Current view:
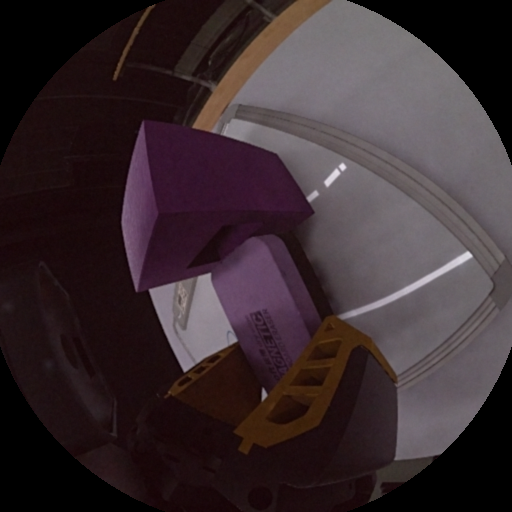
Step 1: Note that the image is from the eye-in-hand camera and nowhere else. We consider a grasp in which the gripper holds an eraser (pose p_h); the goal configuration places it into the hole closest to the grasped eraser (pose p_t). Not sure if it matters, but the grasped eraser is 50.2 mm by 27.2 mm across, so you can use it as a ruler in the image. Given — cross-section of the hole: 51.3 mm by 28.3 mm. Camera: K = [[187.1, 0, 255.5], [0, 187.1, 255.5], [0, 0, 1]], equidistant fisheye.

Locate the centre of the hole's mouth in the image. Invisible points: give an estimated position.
(221, 247)
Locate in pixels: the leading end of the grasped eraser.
(245, 249)
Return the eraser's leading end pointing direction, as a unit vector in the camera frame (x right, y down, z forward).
[-0.42, -0.89, 0.18]
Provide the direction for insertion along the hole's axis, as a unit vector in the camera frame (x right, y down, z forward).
[-0.42, -0.89, 0.19]
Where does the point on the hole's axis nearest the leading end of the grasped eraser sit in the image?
(226, 259)
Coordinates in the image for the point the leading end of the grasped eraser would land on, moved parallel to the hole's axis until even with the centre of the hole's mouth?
(240, 237)
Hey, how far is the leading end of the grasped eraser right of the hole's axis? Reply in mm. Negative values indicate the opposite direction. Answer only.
12.2
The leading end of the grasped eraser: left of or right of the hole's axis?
right
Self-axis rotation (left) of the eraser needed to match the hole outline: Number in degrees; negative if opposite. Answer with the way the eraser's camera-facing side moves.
2
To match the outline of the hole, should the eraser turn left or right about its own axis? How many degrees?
2° left
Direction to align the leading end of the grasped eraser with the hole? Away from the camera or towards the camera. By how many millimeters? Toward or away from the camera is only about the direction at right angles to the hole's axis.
2.4 mm away
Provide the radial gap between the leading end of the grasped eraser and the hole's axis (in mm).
12.5
